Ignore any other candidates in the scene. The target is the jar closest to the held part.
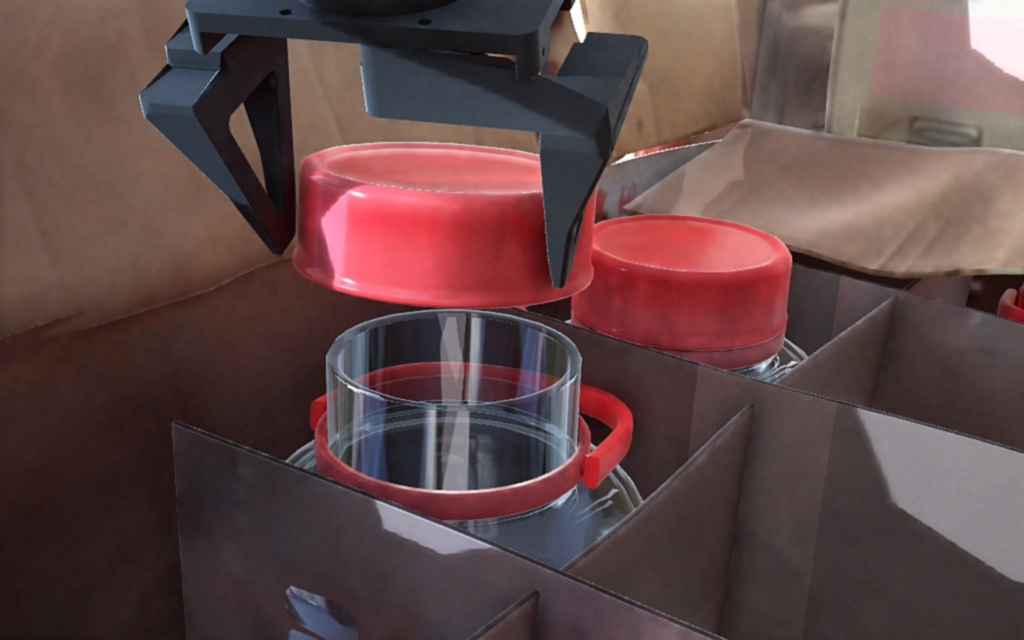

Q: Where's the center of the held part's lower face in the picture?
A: x=444, y=265

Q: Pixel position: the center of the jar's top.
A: x=455, y=352

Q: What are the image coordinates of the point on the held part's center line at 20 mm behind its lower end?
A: x=447, y=211

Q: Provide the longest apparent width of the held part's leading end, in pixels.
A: 301

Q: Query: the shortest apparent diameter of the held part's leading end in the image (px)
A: 77

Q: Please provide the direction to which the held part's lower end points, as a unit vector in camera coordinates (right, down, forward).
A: [-0.07, 0.95, 0.30]

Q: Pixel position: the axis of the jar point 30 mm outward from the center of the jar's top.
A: x=456, y=279

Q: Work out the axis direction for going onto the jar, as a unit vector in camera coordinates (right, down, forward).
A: [-0.03, 0.94, 0.35]

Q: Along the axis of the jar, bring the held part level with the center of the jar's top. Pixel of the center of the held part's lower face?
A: x=442, y=361

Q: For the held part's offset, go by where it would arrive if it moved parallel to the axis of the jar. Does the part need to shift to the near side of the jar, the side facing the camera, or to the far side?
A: far

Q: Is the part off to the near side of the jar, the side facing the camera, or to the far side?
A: near

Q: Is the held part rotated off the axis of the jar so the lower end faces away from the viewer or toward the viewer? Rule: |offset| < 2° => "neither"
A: Toward
